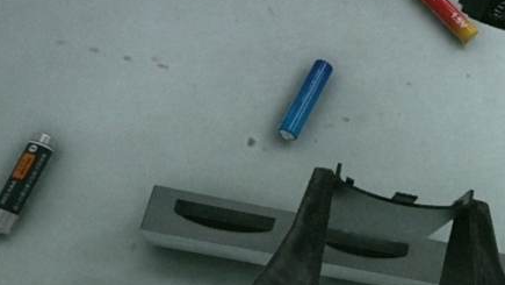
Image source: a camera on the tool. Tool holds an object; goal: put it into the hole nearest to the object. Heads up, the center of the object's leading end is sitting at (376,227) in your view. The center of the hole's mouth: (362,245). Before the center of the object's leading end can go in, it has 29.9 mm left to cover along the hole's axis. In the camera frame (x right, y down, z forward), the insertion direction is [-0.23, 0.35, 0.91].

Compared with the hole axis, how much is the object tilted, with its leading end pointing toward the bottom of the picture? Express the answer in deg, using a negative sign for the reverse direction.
-3

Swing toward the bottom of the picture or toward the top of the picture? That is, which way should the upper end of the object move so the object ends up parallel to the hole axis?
Up
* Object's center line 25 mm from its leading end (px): (387,213)
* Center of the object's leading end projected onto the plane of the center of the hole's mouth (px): (363,243)
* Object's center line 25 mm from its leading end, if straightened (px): (391,209)
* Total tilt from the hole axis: 4°
